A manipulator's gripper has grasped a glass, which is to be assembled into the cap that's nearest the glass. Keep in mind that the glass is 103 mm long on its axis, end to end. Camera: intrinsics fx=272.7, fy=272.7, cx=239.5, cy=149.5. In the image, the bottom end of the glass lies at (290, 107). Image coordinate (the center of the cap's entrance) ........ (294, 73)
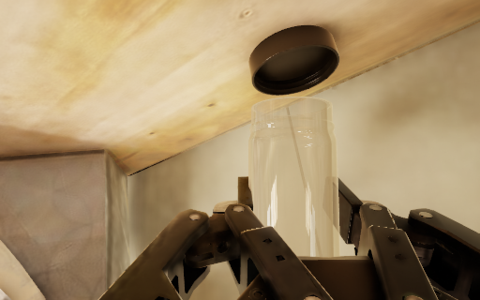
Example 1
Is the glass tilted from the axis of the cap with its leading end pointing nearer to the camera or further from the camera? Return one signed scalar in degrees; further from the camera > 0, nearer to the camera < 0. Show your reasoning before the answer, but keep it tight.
If it were straight, the glass would be seen about 67° from end-on
It's seen about 76° from end-on
Its back end leans 76 - 67 = 9° further from the camera, so its leading end points nearer to the camera
Answer: -9
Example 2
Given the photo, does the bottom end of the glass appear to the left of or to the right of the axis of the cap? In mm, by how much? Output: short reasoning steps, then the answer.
Leading end at (290, 107), cap at (294, 73)
Gap along the axis ≈ 19.8 mm
Pushed straight in, it lands at (283, 77)
Its miss has a component of 11.7 px to the left
Scale that way ≈ 1.77 px/mm
Offset = 11.7 / 1.77 = 6.6 mm
Answer: left, 6.6 mm
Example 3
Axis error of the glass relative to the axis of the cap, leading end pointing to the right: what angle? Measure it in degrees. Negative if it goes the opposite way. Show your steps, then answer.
Leading end at (290, 107)
50 mm back along its center line: (292, 197)
If it were straight, that would be at (311, 195)
The difference has a component of 19.8 px to the left
At about 1.92 px/mm, that's 19.8 / 1.92 = 10.3 mm
Its back end leans asin(10.3 / 50) = 12° that way, so its leading end points to the right
Answer: 12
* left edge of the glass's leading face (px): (252, 110)
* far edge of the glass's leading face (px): (294, 115)
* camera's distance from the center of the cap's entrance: 16.7 cm
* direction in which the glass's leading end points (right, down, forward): [0.00, -1.00, 0.09]
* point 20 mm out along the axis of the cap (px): (302, 104)
